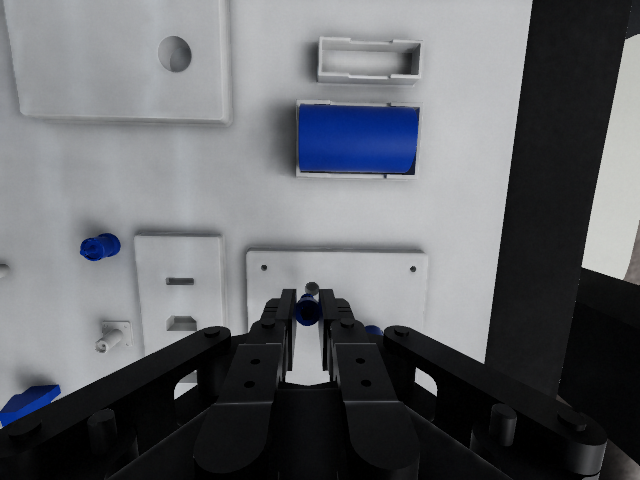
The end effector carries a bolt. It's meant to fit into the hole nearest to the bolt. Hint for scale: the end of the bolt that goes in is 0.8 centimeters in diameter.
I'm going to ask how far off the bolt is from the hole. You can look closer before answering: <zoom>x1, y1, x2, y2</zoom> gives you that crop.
<zoom>240, 240, 340, 340</zoom>
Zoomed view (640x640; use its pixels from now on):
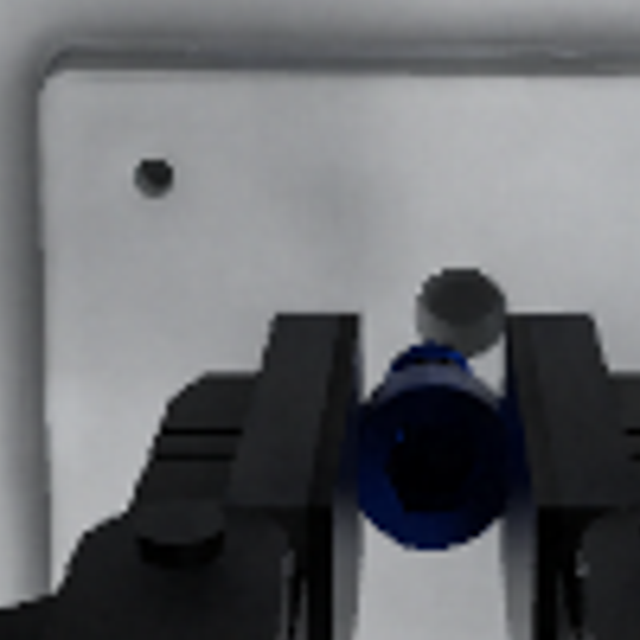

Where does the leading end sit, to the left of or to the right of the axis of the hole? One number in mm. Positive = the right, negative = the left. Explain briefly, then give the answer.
Leading end at (429, 386), hole at (460, 314)
Gap along the axis ≈ 13.5 mm
Pushed straight in, it lands at (431, 332)
Its miss has a component of 29.0 px to the left
Scale that way ≈ 10.48 px/mm
Offset = 29.0 / 10.48 = 2.8 mm
Answer: -2.8

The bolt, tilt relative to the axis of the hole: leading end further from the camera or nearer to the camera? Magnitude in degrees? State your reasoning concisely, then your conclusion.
Leading end at (429, 386)
20 mm back along its center line: (432, 441)
If it were straight, that would be at (425, 483)
The difference has a component of 40.4 px nearer to the camera
At about 11.9 px/mm, that's 40.4 / 11.9 = 3.4 mm
Its tail end leans asin(3.4 / 20) = 10° that way, so its leading end points further from the camera
Answer: further, 10 deg

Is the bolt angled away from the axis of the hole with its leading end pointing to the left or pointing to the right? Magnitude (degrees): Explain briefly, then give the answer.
Leading end at (429, 386)
20 mm back along its center line: (432, 441)
If it were straight, that would be at (425, 483)
The difference has a component of 6.0 px to the right
At about 12.7 px/mm, that's 6.0 / 12.7 = 0.5 mm
Its tail end leans asin(0.5 / 20) = 1° that way, so its leading end points to the left
Answer: left, 1 deg
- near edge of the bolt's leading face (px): (429, 340)
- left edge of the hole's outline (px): (413, 314)
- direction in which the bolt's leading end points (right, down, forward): [-0.05, -0.02, 1.00]
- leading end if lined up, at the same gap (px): (460, 367)
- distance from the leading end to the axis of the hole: 3.3 mm
